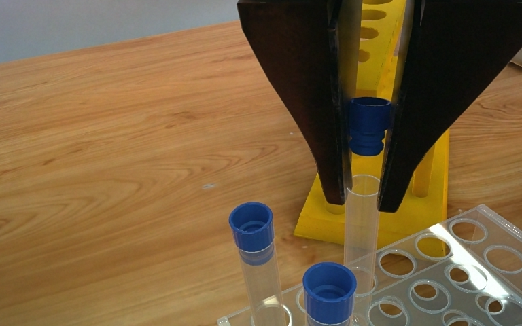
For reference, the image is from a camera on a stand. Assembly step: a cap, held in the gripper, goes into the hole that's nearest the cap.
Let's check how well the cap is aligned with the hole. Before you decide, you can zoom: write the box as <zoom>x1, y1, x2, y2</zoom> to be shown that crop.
<zoom>270, 90, 430, 250</zoom>
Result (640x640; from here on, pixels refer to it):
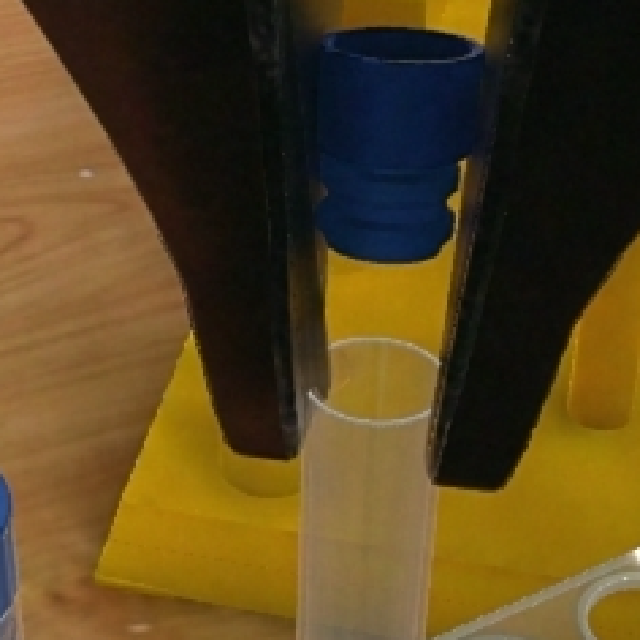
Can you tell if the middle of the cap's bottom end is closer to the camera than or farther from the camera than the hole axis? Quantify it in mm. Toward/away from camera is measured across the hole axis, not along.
3.1 mm farther
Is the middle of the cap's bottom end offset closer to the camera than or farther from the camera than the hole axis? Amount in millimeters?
3.1 mm farther
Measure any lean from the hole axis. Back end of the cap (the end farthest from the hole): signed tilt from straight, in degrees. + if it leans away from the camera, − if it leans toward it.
14.4°
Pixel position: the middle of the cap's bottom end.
x=383, y=245
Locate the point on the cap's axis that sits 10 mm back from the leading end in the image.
x=393, y=127
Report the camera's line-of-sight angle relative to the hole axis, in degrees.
52.1
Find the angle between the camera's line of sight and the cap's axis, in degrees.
70.8
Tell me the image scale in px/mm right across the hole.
12.2
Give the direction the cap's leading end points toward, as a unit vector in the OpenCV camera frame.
[0.00, 0.93, 0.36]
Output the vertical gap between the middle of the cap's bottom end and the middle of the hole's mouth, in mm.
11.6
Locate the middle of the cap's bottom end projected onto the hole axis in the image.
x=381, y=266
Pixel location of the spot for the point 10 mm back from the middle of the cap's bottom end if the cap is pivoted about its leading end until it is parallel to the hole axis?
x=388, y=139
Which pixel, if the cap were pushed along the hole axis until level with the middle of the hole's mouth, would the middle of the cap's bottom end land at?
x=377, y=357
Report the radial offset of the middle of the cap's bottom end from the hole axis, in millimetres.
3.1
